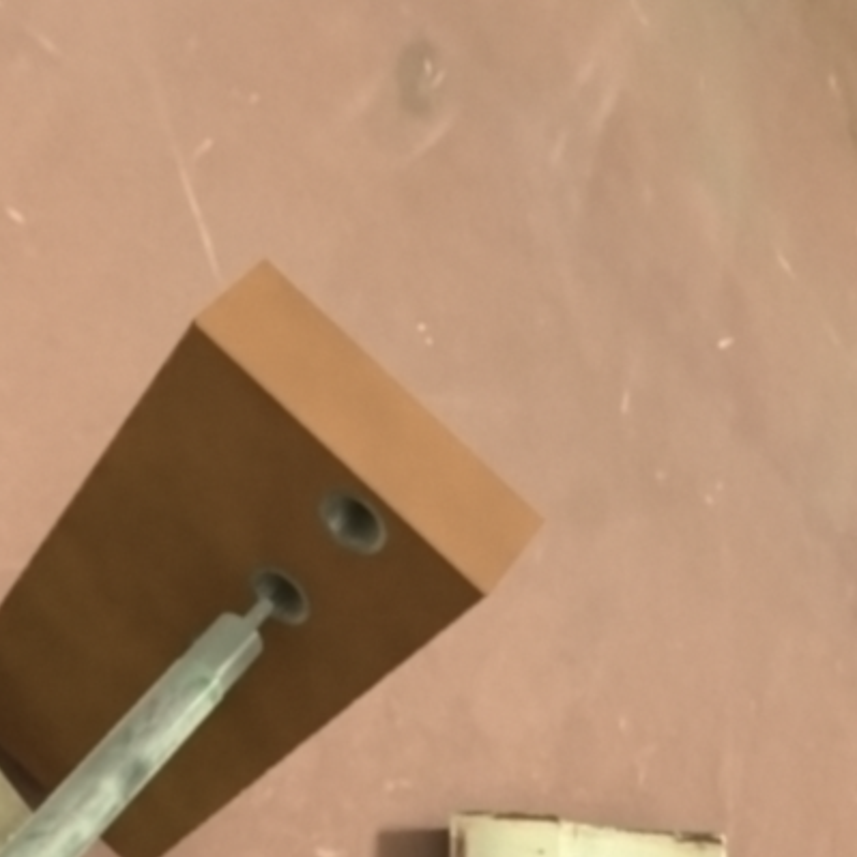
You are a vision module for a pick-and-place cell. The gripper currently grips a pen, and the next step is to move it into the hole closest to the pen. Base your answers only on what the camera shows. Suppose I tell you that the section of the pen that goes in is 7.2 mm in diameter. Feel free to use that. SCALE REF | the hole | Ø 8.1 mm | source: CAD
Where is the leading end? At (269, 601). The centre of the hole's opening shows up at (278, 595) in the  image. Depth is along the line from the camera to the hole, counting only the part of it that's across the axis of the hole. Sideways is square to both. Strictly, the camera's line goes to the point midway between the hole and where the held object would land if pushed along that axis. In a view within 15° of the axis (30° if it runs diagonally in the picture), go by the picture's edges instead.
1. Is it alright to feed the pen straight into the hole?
Yes. It's lined up and straight, so slide it straight in.
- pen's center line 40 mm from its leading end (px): (87, 801)
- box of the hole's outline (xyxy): [254, 572, 303, 618]
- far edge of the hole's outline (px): (267, 608)
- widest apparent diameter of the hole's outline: 59 px
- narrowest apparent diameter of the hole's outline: 35 px
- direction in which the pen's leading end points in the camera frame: [0.55, -0.57, 0.61]
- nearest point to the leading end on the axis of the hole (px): (272, 602)
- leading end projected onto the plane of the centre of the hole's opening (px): (275, 595)
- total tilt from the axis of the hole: 2°
